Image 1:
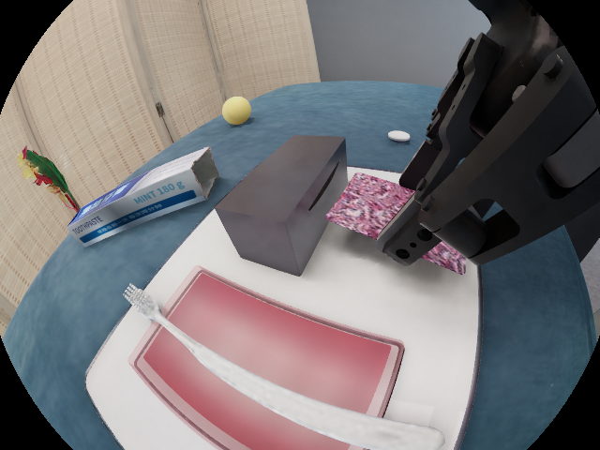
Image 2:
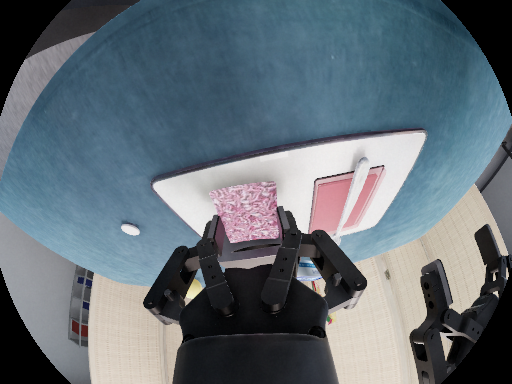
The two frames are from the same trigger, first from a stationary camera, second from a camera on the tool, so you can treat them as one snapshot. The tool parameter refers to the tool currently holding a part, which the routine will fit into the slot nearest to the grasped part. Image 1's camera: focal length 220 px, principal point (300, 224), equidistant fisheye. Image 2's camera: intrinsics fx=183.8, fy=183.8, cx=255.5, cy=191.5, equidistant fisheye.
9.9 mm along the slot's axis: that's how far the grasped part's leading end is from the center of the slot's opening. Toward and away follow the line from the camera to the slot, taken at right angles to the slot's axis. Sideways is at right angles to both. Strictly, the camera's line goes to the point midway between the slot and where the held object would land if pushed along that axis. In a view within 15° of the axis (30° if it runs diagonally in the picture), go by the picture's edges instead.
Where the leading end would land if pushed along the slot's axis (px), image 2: (256, 243)
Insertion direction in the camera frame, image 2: [0.20, 0.59, 0.78]
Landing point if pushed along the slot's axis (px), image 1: (327, 191)
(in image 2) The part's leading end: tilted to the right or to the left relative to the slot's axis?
Left
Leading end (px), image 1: (341, 193)
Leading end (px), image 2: (254, 240)
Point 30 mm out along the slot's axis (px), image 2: (250, 237)
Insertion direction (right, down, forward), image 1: [-0.89, -0.18, 0.41]
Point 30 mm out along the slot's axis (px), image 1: (373, 190)
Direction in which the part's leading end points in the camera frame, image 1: [-0.86, -0.34, 0.37]
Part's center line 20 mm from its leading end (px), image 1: (371, 203)
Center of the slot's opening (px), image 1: (326, 184)
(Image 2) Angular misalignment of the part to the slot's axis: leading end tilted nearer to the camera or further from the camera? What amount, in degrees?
5° nearer
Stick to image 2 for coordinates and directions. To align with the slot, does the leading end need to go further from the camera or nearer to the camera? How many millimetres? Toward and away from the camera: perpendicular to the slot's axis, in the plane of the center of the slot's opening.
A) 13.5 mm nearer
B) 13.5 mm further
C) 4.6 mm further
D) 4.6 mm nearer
D
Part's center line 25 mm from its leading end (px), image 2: (251, 228)
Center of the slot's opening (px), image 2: (256, 247)
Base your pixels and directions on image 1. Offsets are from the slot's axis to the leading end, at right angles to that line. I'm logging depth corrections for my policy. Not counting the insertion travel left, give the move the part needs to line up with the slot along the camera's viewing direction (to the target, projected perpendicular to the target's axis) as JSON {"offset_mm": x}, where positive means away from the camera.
{"offset_mm": -2.8}
